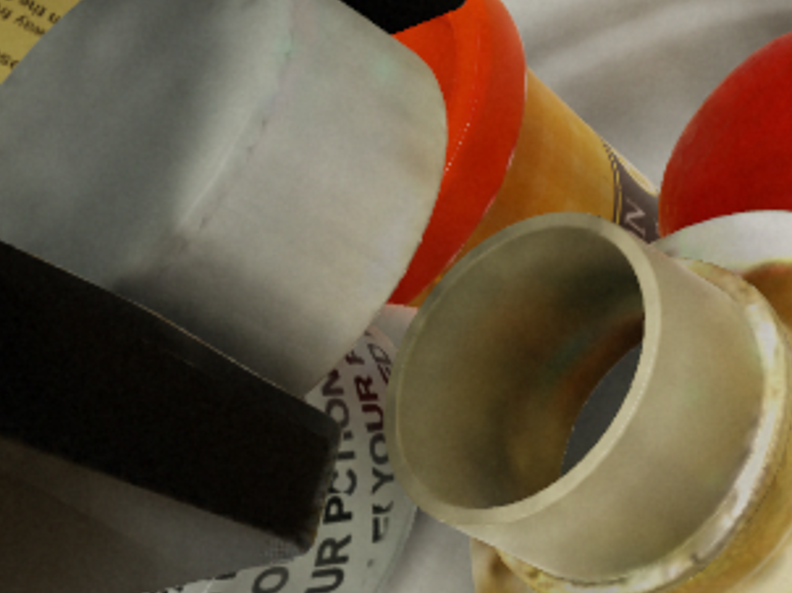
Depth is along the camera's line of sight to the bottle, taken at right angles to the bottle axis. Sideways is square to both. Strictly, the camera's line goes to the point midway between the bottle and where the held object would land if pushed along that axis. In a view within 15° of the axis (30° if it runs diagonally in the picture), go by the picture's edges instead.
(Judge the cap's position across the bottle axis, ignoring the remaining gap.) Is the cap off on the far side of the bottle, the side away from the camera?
Yes
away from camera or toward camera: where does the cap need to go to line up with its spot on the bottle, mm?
toward camera, 6 mm
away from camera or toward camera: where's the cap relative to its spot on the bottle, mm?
away from camera, 6 mm
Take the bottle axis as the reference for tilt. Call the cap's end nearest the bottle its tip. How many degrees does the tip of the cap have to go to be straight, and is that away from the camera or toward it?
5°, away from the camera
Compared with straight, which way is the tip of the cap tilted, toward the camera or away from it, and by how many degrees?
Toward the camera, 5°
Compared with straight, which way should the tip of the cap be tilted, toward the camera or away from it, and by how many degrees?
Away from the camera, 5°
